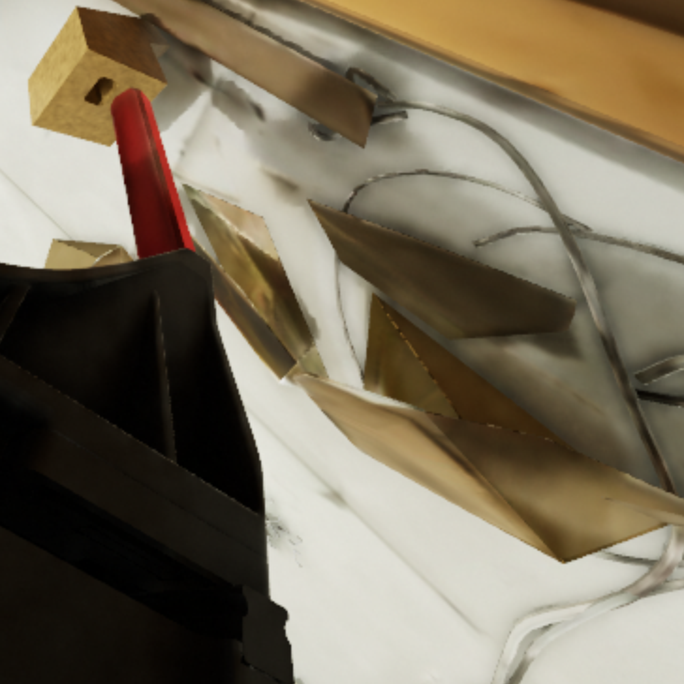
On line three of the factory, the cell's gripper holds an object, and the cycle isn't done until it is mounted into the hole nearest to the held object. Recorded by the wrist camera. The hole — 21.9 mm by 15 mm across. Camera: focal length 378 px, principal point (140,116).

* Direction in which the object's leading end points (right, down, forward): [-0.17, -0.69, 0.70]
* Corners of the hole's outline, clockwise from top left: (101,75), (121,83), (102,107), (82,100)
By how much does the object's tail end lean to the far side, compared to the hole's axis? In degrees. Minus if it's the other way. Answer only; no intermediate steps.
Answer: -4
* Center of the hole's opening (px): (101,92)
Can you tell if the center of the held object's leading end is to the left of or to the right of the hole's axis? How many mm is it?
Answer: 14.2 mm right
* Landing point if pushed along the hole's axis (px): (122,79)
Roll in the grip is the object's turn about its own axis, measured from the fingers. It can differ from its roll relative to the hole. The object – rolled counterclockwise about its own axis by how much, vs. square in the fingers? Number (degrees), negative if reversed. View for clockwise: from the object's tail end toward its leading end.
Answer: -21
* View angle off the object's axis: 42°
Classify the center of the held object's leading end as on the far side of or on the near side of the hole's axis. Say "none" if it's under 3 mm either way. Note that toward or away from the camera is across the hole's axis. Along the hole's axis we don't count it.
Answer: Near side
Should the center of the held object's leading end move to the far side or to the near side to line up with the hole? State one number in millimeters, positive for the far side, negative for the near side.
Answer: 5.2
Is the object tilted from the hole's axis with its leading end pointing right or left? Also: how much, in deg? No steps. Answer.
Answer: 4° right
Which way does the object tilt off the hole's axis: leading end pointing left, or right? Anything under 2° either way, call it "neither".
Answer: Right
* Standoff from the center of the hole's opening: 16.1 mm
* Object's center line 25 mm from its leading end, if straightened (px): (139,129)
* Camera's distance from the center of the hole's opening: 23.5 cm
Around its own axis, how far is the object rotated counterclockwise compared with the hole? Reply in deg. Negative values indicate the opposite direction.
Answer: -20
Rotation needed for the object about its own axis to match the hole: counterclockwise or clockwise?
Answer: Counterclockwise
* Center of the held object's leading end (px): (128,97)
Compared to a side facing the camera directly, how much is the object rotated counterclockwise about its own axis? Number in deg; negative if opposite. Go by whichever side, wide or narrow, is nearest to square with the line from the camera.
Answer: 24
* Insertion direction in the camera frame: [-0.25, -0.71, 0.65]
